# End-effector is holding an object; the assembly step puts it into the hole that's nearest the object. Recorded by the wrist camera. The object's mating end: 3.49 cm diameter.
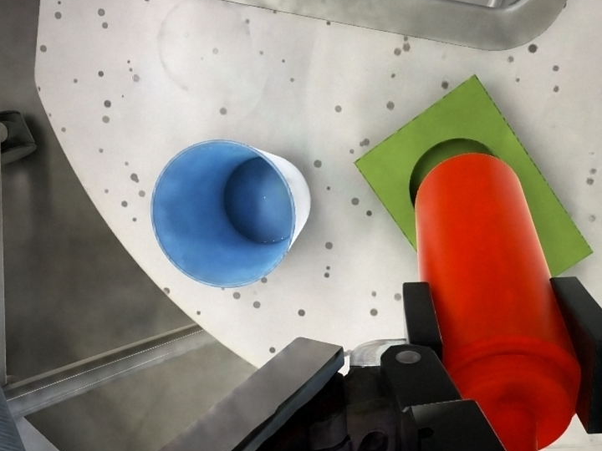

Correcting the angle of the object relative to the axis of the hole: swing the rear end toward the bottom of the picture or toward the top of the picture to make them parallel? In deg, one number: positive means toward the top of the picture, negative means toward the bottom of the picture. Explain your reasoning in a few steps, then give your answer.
Leading end at [467, 200]
50 mm back along its center line: [497, 290]
If it were straight, that would be at [481, 215]
The difference has a component of 76.7 px toward the bottom of the picture
At about 3.89 px/mm, that's 76.7 / 3.89 = 19.7 mm
Its rear end leans asin(19.7 / 50) = 23° that way, so its leading end points toward the top of the picture
=> 23
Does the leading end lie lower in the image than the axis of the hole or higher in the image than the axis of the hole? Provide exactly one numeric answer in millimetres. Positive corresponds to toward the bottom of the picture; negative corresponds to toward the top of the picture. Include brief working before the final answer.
Leading end at [467, 200], hole at [458, 188]
Gap along the axis ≈ 29.2 mm
Pushed straight in, it lands at [462, 194]
Its miss has a component of 6.7 px toward the bottom of the picture
Scale that way ≈ 2.78 px/mm
Offset = 6.7 / 2.78 = 2.4 mm
=> 2.4
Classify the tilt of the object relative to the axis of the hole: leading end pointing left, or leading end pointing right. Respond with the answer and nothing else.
left
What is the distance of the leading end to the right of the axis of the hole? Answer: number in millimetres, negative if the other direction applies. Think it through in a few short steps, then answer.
Leading end at [467, 200], hole at [458, 188]
Gap along the axis ≈ 29.2 mm
Pushed straight in, it lands at [462, 194]
Its miss has a component of 4.4 px right
Scale that way ≈ 2.78 px/mm
Offset = 4.4 / 2.78 = 1.6 mm
=> 1.6
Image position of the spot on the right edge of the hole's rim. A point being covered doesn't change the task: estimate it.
[508, 188]
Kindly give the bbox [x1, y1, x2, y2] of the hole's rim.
[408, 138, 507, 236]
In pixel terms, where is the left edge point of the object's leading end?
[414, 203]
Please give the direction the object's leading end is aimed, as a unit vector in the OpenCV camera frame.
[-0.02, -0.57, 0.82]
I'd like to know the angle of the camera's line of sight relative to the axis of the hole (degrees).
4
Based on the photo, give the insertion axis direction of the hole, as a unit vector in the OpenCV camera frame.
[0.09, -0.20, 0.98]
